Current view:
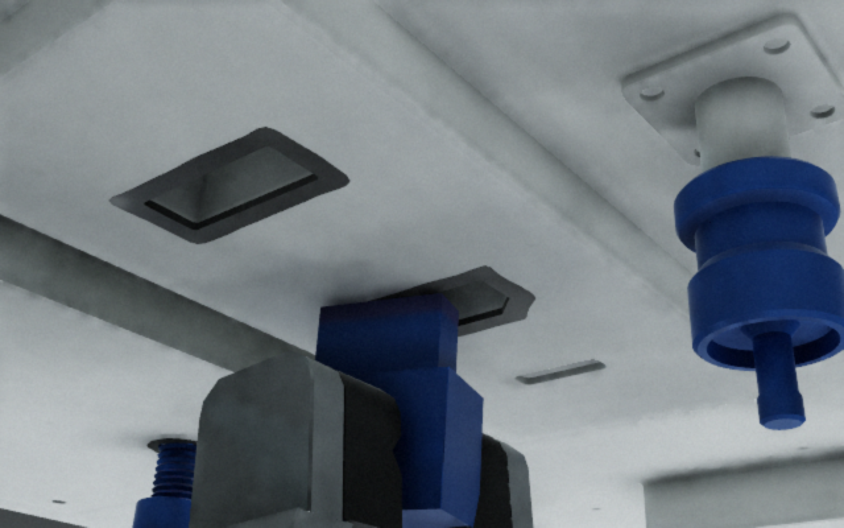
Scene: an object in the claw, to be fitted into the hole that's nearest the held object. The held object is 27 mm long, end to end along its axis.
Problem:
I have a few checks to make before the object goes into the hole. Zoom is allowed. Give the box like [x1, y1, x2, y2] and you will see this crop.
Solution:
[220, 138, 610, 528]
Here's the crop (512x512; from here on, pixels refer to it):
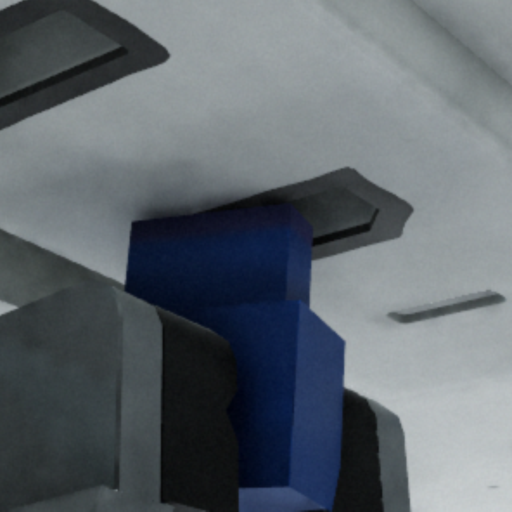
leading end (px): (225, 227)
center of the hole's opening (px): (293, 226)
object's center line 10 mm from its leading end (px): (218, 325)
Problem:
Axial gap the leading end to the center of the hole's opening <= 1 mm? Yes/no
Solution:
yes
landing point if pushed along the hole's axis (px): (226, 222)
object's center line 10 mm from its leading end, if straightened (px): (220, 324)
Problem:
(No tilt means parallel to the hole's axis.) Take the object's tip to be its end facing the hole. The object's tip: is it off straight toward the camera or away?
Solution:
Toward, by 1.6°.
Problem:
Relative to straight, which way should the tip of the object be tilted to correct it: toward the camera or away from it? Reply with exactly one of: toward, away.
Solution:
away
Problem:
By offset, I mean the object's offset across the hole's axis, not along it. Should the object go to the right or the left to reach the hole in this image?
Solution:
The right
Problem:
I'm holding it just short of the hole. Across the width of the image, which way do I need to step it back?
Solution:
To the right.
